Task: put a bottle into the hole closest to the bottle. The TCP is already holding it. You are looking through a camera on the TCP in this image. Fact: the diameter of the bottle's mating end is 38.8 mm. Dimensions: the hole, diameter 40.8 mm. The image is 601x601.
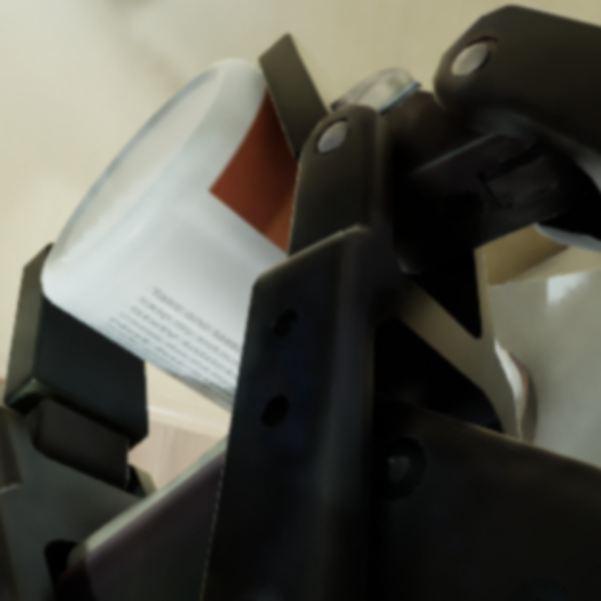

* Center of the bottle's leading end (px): x=459, y=419
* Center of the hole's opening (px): x=471, y=430
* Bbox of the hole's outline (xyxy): [416, 347, 537, 520]
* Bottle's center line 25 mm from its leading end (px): x=385, y=361
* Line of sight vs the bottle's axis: 50.0°
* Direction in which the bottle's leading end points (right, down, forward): [0.64, 0.57, 0.51]
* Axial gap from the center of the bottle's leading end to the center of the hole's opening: 7 mm
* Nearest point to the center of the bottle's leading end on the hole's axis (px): x=449, y=422
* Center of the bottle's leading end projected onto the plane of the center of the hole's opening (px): x=482, y=427
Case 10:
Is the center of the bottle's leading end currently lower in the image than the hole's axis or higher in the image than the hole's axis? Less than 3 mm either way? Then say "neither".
neither
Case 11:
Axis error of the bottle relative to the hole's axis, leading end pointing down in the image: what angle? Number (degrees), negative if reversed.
13.4
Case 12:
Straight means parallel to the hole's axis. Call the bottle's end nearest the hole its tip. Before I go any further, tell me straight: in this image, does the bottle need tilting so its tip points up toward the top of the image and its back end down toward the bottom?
Yes
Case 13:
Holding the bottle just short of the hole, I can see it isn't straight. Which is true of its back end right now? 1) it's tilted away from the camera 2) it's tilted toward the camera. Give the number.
2
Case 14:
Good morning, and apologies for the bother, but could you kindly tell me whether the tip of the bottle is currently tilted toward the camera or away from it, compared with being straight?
Away
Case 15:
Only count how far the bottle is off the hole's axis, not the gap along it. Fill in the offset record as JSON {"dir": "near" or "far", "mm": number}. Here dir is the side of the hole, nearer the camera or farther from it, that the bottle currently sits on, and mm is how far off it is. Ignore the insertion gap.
{"dir": "near", "mm": 3}
